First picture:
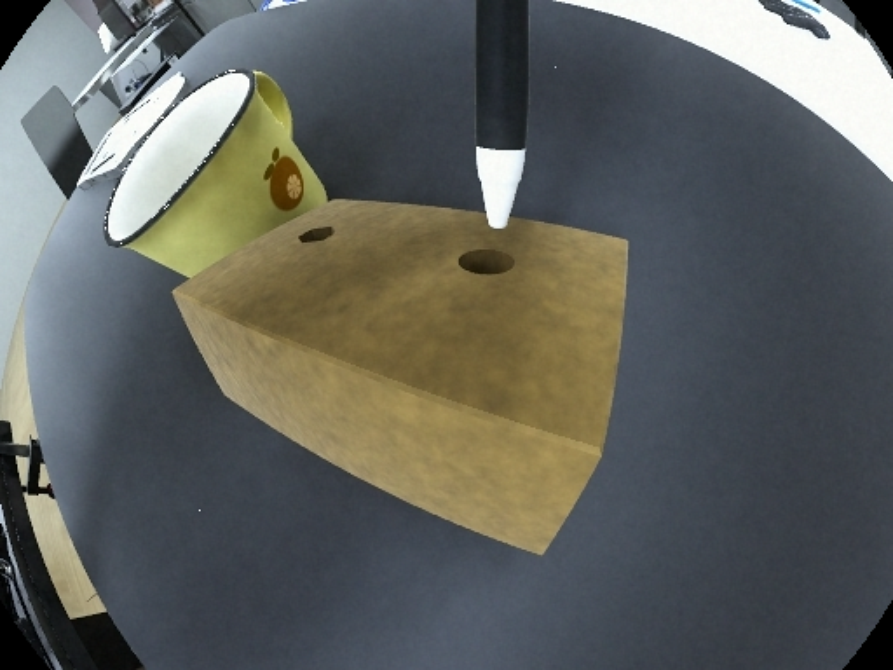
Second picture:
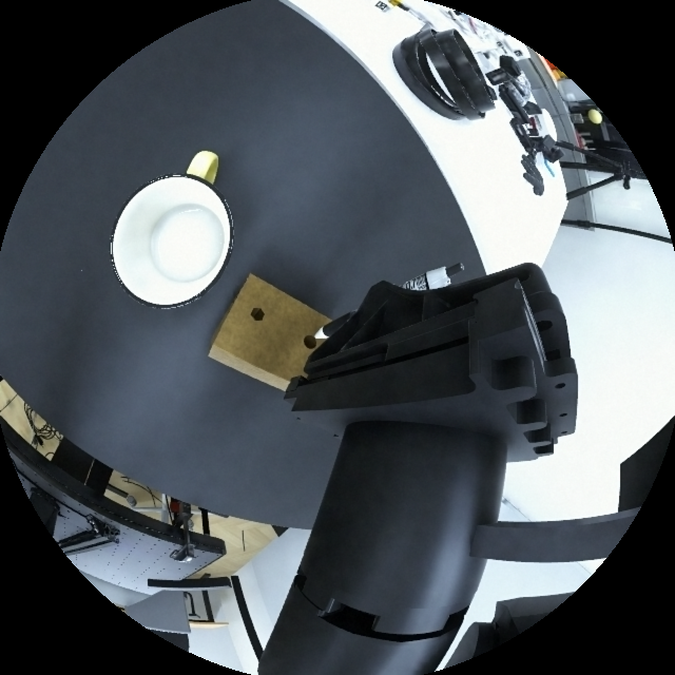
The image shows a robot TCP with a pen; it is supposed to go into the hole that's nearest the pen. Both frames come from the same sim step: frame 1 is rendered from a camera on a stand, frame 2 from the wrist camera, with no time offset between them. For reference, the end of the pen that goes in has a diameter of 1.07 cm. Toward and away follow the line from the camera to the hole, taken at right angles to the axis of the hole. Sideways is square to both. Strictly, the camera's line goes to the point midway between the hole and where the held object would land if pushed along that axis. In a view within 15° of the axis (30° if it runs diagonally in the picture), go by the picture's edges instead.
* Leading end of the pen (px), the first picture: (497, 225)
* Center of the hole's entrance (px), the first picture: (486, 261)
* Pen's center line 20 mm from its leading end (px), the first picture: (501, 138)
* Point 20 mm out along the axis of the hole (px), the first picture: (487, 175)
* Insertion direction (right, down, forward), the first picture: [0.04, 0.79, 0.62]
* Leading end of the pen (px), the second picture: (316, 336)
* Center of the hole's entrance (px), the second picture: (310, 342)
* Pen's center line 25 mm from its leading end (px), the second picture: (332, 328)
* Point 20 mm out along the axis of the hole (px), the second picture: (321, 336)
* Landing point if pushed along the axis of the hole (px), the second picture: (312, 338)
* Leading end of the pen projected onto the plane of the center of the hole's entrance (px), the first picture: (496, 255)
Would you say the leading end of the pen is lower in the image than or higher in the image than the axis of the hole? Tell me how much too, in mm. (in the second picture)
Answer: 1.7 mm higher
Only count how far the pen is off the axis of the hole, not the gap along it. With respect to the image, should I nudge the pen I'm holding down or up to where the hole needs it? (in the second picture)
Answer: down
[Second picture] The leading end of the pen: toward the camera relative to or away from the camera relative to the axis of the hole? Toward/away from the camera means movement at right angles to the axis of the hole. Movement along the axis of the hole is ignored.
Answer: Away
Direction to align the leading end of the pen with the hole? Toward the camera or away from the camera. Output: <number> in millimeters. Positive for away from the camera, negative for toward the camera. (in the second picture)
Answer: -3.8
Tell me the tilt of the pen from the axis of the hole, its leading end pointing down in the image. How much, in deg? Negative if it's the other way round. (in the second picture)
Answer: -1
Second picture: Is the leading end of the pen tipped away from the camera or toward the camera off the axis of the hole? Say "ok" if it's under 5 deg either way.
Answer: ok
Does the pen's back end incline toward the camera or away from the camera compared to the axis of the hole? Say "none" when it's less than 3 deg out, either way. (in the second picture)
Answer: none
